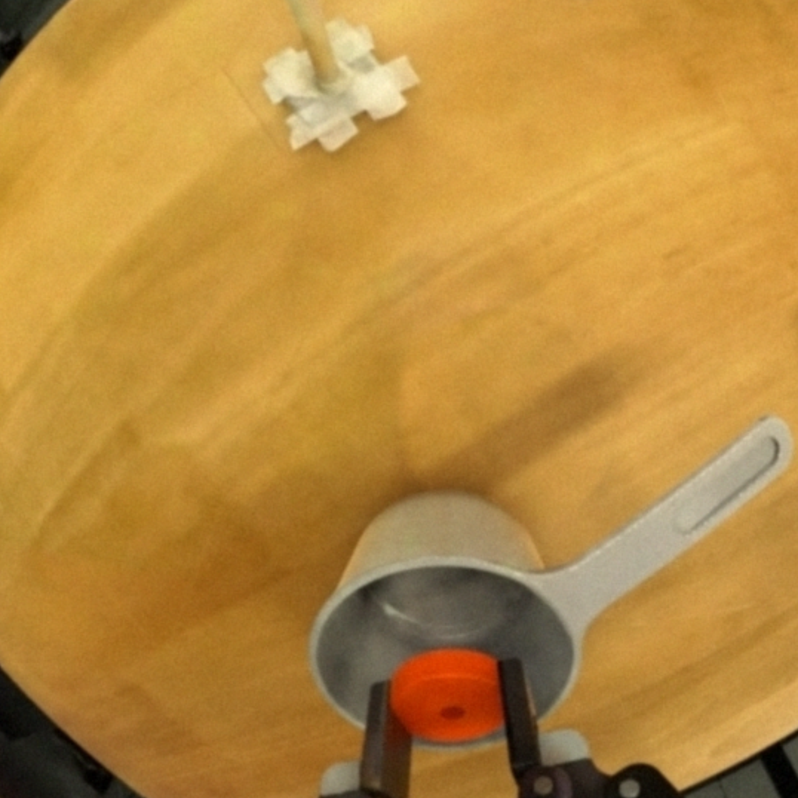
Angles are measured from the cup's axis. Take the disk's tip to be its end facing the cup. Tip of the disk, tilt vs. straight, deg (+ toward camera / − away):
7°

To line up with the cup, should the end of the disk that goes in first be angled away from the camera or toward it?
away

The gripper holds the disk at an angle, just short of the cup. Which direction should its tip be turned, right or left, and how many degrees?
Right, 2 degrees

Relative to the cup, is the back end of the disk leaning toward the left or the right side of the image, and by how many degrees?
Toward the right side, 2 degrees

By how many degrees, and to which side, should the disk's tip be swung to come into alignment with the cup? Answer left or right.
2 degrees, right

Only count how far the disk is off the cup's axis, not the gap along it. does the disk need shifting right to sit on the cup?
no

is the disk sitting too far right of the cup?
yes

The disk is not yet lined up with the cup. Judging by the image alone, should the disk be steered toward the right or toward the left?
Toward the left

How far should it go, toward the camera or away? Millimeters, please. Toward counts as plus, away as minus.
+1 mm

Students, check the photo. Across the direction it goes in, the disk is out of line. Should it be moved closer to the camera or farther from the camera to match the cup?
Closer

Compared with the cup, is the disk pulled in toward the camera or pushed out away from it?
Pushed out
